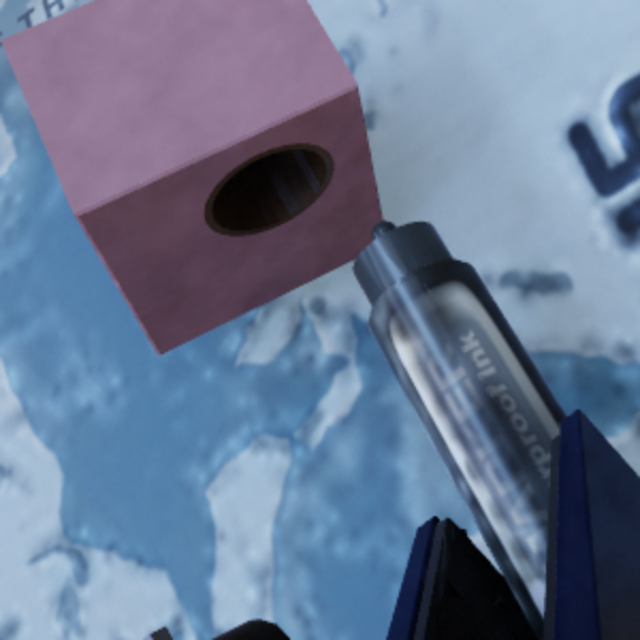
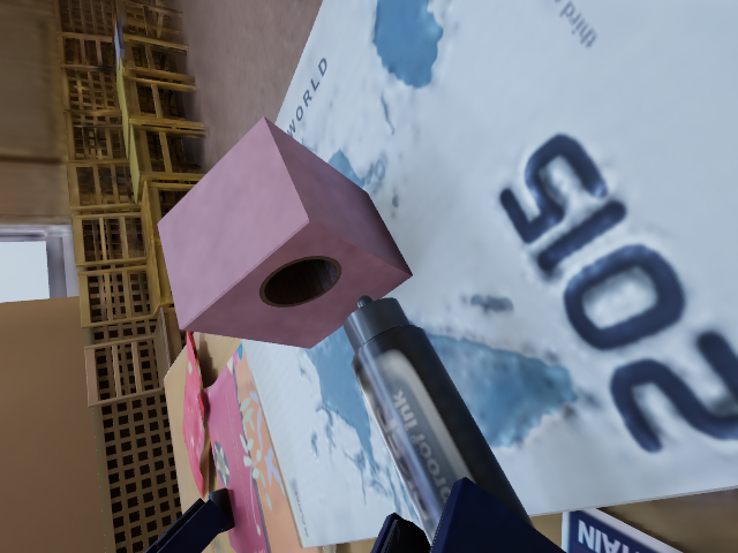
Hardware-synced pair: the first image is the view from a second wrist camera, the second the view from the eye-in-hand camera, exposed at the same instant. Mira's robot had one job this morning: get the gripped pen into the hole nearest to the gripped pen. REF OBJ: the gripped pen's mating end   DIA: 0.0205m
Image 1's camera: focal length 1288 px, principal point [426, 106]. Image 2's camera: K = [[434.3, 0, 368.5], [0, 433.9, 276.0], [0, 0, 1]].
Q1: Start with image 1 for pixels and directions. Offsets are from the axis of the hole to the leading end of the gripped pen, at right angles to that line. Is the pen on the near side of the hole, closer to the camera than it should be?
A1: No
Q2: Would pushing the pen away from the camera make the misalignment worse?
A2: Yes
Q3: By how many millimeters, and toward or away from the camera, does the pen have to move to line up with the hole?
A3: 4.5 mm toward the camera.
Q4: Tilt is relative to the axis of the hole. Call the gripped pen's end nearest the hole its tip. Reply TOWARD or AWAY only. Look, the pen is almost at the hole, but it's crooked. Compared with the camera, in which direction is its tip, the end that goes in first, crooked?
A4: TOWARD
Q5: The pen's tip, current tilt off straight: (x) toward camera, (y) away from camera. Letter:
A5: x
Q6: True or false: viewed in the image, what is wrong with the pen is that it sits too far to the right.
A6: True
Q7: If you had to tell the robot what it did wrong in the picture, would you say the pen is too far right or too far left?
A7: I'd say it's too far right.
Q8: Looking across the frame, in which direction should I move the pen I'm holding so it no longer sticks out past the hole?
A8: To the left.
